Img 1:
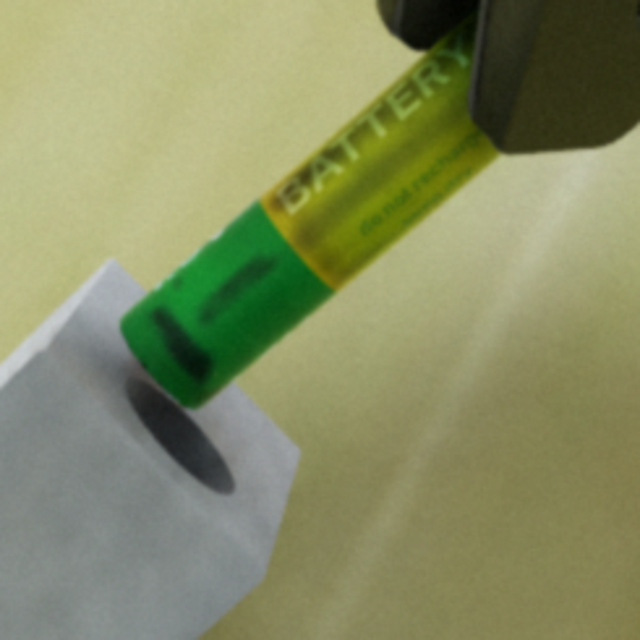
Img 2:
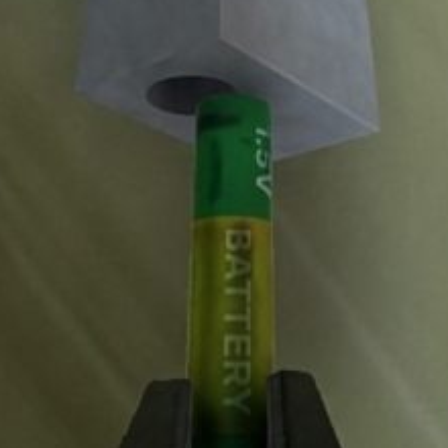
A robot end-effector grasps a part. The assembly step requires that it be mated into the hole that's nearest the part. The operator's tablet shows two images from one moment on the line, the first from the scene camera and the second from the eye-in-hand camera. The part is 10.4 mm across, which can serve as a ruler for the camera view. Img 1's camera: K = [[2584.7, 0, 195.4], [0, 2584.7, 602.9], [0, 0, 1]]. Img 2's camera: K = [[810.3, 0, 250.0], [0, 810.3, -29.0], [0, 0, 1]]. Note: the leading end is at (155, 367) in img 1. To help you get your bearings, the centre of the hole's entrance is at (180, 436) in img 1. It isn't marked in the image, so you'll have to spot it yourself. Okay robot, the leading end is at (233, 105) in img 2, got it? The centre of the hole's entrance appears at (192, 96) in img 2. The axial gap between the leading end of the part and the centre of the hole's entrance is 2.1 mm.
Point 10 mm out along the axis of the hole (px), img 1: (264, 357)
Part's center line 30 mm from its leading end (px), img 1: (427, 134)
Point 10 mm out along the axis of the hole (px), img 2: (190, 165)
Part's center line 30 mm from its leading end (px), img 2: (230, 345)
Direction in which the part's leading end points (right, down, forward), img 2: [0.00, -0.87, 0.49]
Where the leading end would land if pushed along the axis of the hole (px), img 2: (233, 91)
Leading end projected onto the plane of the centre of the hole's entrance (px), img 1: (138, 383)

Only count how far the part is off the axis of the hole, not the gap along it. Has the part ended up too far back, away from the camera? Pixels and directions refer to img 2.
No

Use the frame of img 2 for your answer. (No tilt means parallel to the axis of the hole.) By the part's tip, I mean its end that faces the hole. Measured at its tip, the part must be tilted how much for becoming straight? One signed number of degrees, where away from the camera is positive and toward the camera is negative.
+4°

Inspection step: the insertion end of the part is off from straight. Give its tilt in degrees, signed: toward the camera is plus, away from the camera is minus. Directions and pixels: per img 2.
4°
